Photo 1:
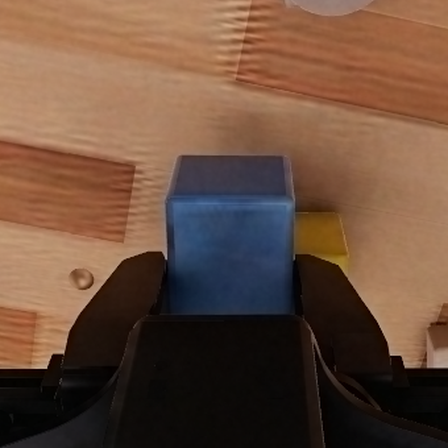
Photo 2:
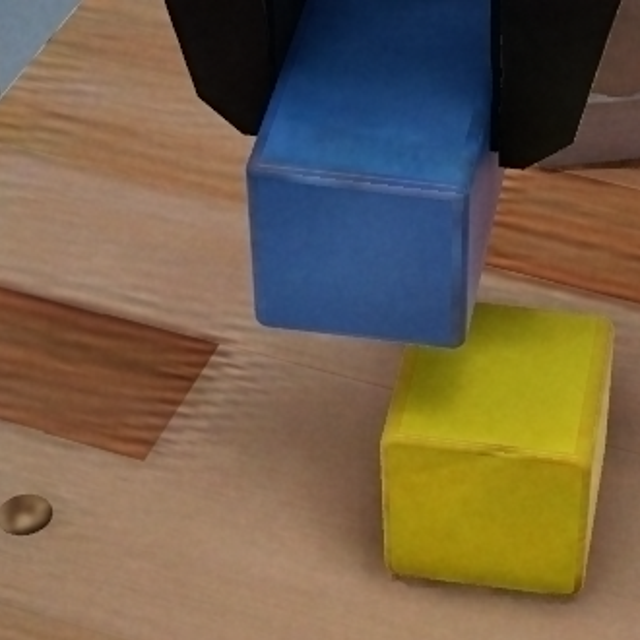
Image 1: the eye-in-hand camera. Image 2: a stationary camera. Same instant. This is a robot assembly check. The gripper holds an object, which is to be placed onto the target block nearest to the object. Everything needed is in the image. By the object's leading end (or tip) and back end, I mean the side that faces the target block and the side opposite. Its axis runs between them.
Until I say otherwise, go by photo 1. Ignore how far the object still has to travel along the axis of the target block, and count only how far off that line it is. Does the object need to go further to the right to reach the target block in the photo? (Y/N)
Y

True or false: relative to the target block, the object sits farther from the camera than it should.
False
